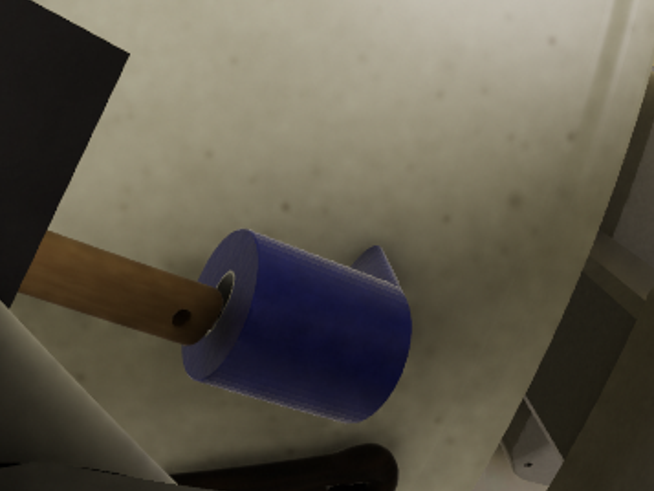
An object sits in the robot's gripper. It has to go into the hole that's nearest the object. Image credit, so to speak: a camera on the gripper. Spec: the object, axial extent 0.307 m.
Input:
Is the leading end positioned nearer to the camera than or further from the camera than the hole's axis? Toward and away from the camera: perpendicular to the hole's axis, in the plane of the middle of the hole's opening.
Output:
nearer
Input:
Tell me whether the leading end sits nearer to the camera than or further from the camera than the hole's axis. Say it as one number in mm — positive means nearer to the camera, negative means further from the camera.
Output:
5.9
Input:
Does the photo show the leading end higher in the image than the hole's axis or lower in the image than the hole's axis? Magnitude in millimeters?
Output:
lower, 5.7 mm
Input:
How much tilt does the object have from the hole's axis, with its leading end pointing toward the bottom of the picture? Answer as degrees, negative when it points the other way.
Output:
0
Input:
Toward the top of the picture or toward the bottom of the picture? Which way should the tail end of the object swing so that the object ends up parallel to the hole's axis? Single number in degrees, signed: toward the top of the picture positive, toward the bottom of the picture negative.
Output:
0
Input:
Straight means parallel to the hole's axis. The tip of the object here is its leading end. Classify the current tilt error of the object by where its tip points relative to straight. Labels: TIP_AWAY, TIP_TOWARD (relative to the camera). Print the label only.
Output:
TIP_AWAY
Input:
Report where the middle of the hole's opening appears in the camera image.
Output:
(217, 303)
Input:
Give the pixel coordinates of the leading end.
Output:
(209, 319)
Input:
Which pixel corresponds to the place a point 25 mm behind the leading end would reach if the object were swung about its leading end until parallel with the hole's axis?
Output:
(137, 295)
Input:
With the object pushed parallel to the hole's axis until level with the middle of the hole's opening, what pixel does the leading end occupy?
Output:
(218, 322)
